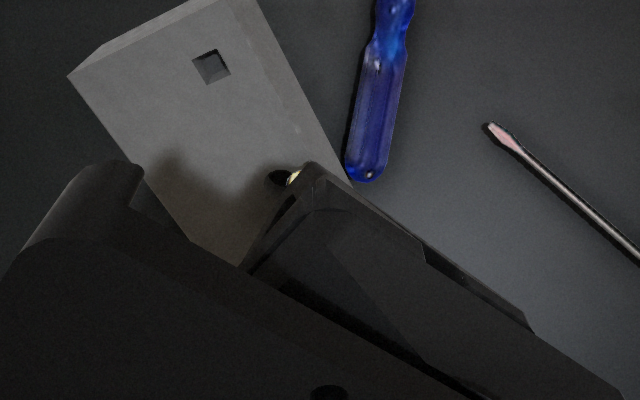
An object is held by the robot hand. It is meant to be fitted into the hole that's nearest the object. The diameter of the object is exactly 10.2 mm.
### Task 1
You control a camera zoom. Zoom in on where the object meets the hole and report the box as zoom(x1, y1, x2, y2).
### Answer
zoom(240, 120, 370, 250)
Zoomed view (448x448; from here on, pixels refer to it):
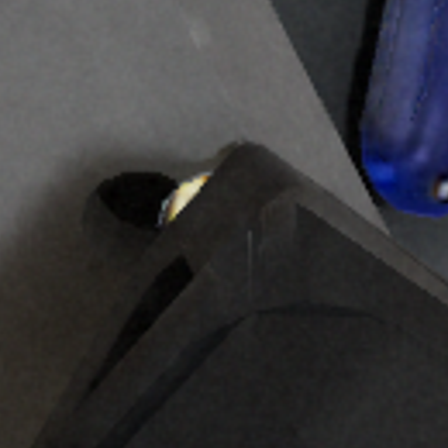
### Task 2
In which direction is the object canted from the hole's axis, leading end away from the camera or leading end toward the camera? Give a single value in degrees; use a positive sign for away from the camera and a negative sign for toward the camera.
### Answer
6
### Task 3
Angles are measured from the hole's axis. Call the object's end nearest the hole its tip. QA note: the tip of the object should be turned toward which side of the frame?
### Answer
Right
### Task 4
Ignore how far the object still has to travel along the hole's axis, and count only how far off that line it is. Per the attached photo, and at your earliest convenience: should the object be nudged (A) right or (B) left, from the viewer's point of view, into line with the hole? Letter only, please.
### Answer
B
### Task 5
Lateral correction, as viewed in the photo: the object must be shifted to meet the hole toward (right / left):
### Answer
Left
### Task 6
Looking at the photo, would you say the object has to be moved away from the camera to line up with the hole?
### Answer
Yes
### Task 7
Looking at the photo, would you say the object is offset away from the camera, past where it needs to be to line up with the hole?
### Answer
No
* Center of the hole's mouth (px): [144, 225]
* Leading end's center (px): [216, 215]
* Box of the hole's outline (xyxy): [81, 171, 208, 278]
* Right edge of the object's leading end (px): [275, 222]
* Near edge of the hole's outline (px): [153, 171]
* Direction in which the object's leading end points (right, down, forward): [-0.10, -0.50, 0.86]
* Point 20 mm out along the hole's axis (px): [116, 366]
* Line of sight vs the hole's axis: 34 degrees
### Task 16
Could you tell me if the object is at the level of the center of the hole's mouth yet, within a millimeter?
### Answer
Yes
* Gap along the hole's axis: 1 mm
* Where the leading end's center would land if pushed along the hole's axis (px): [217, 211]
